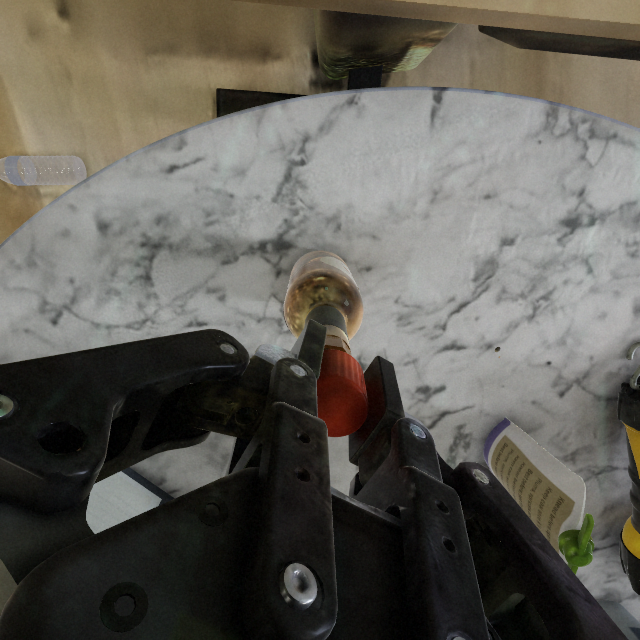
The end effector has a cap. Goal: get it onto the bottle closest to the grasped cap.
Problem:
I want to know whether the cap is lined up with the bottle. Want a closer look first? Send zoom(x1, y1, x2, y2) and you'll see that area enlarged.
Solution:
zoom(220, 300, 380, 460)
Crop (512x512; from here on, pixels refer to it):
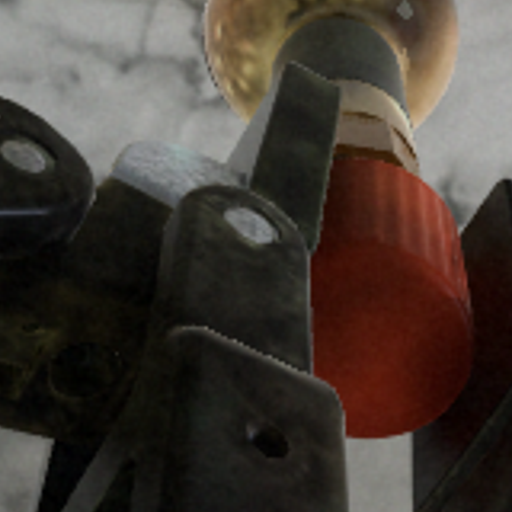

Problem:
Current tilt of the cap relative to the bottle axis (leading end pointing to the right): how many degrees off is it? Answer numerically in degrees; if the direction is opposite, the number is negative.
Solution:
4.9

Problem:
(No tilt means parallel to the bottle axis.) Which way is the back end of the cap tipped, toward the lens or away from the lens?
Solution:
Away from the lens

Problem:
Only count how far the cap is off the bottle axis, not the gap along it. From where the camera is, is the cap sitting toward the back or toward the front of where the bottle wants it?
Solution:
front

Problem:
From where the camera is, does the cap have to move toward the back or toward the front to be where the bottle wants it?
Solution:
back

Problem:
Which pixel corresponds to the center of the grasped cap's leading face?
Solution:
(360, 249)

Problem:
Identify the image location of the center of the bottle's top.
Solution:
(351, 210)

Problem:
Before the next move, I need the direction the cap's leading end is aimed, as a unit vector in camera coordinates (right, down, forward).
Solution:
[0.06, -0.39, 0.92]

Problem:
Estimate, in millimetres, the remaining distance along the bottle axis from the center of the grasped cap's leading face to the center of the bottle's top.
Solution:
19 mm

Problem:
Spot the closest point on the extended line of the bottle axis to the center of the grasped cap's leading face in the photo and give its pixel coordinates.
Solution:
(358, 277)

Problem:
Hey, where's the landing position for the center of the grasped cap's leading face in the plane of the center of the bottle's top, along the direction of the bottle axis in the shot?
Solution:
(353, 184)
